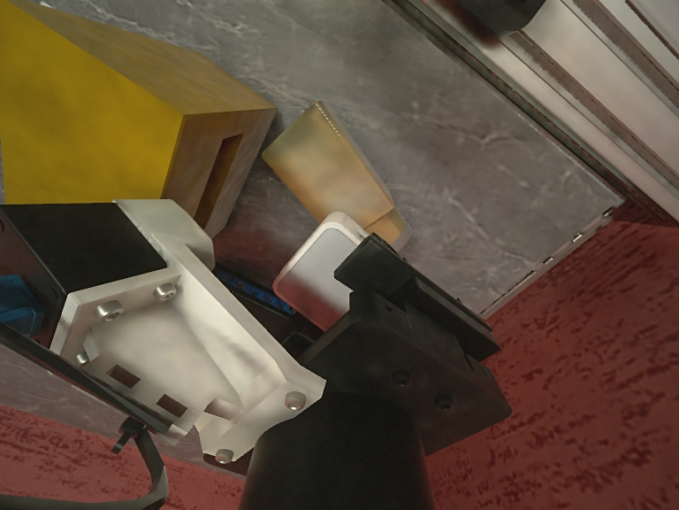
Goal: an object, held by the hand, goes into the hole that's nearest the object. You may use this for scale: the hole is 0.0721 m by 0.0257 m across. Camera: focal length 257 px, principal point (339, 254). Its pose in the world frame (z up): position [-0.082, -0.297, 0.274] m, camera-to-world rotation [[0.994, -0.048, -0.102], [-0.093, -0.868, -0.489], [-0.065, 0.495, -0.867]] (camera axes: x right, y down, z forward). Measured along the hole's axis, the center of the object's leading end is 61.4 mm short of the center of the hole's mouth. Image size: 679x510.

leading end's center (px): (300, 248)
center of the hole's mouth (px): (212, 191)
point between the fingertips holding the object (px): (343, 279)
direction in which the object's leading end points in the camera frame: [-0.76, -0.62, -0.18]
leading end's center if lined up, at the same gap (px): (303, 245)
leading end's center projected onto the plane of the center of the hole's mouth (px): (212, 196)
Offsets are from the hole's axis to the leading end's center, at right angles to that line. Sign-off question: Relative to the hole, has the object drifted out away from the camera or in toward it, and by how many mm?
Out away from the camera, 4.2 mm
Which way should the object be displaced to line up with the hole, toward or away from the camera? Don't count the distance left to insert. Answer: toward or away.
toward
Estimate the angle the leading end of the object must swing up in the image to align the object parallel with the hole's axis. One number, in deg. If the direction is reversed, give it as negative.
-8.1
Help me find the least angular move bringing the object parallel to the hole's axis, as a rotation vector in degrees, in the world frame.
[4, 5, 6]
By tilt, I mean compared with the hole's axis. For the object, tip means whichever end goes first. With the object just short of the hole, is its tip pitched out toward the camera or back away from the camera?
Back away from the camera
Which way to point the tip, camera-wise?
Toward the camera.
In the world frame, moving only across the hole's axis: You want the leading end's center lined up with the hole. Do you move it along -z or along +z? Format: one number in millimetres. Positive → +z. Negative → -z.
2.4
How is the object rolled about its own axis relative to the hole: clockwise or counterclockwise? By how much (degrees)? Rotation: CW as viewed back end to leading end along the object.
1.5° clockwise
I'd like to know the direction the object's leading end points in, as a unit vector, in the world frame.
[-0.71, 0.70, -0.11]
